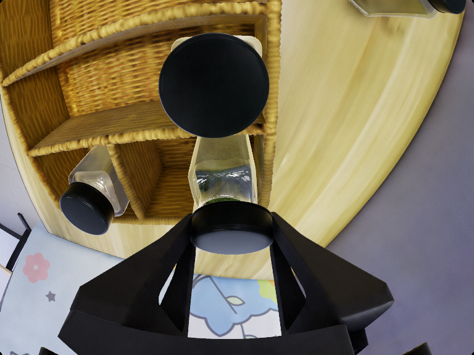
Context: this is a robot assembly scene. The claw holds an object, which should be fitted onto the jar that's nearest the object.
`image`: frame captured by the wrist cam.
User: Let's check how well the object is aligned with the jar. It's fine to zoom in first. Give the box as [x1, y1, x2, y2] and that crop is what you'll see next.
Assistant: [140, 130, 310, 300]
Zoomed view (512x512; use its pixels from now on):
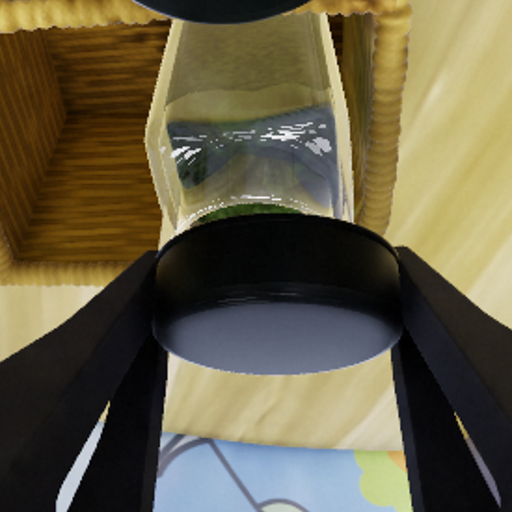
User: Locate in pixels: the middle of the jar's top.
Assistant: (255, 266)
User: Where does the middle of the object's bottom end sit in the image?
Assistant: (277, 273)
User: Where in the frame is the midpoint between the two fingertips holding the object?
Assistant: (277, 274)
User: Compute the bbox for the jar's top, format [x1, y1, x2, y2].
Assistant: [157, 195, 353, 322]
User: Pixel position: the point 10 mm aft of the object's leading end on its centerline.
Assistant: (278, 325)
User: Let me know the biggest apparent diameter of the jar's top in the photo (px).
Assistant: 196 px
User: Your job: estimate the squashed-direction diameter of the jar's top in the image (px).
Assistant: 127 px
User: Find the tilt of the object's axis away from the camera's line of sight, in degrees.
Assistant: 65 degrees
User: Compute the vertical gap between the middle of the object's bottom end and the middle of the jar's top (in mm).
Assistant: 6 mm
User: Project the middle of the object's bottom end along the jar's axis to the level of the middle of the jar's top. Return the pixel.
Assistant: (276, 249)
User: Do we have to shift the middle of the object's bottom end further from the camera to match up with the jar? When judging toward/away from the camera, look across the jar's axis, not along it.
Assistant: yes
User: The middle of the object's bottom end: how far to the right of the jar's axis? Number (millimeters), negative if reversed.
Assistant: 4
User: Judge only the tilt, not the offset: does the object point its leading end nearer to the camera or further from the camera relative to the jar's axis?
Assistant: nearer
